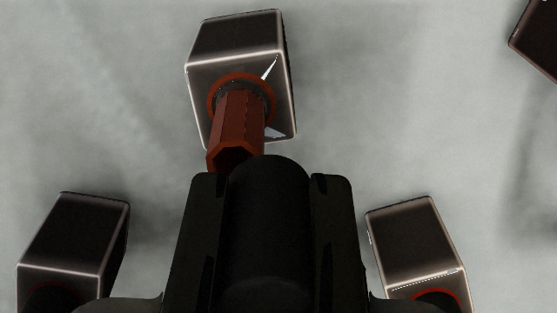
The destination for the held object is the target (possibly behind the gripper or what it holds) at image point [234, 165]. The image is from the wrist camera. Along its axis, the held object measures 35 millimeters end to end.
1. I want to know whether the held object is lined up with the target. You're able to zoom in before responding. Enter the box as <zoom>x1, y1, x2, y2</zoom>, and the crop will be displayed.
<zoom>70, 13, 370, 313</zoom>
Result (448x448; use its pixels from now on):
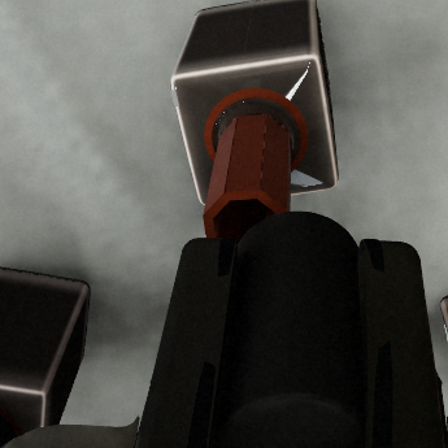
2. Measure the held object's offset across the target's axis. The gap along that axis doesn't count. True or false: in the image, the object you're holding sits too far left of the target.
False
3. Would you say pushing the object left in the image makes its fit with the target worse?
No
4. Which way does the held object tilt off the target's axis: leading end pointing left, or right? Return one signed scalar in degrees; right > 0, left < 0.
0.3
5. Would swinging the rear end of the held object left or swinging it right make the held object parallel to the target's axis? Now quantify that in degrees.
right, 0.3°
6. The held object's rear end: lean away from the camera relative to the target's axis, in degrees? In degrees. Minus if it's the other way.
0.7
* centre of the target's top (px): (246, 227)
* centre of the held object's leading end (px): (297, 265)
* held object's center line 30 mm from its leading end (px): (296, 427)
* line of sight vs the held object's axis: 32.7°
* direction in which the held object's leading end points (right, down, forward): [-0.01, -0.49, 0.87]
